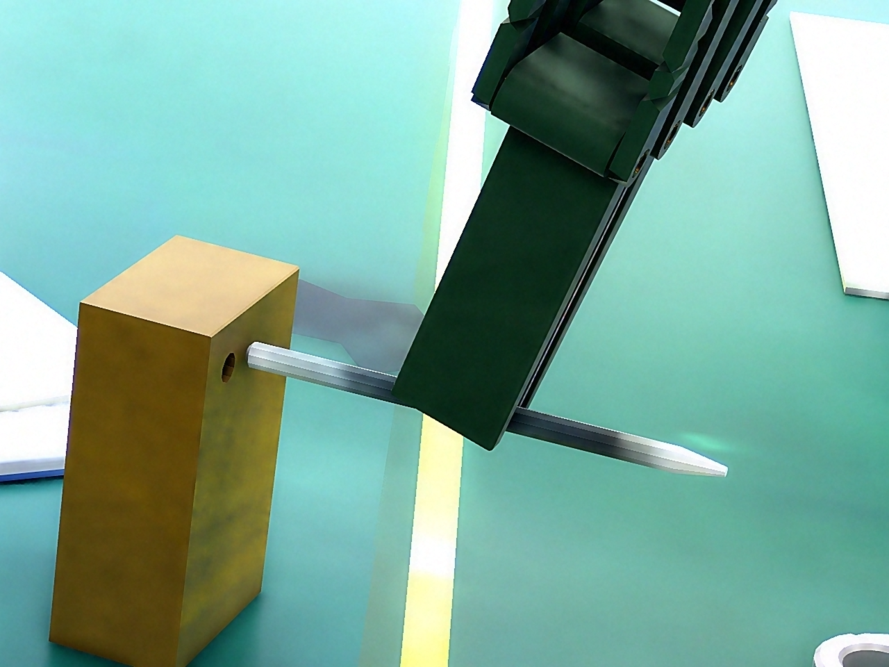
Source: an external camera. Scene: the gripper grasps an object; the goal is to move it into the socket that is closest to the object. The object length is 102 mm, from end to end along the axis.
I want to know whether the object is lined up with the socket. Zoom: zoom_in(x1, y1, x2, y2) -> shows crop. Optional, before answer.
zoom_in(170, 260, 360, 450)
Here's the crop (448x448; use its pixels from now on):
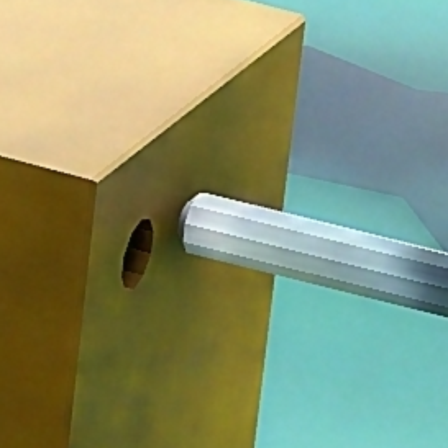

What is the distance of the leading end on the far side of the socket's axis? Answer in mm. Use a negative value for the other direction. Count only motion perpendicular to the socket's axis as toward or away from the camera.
7
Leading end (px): [185, 220]
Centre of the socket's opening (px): [137, 254]
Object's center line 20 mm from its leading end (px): [398, 272]
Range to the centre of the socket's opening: 63.8 cm
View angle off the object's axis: 70 deg
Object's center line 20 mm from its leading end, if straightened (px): [398, 276]
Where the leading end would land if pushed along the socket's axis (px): [176, 218]
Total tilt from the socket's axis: 1 deg
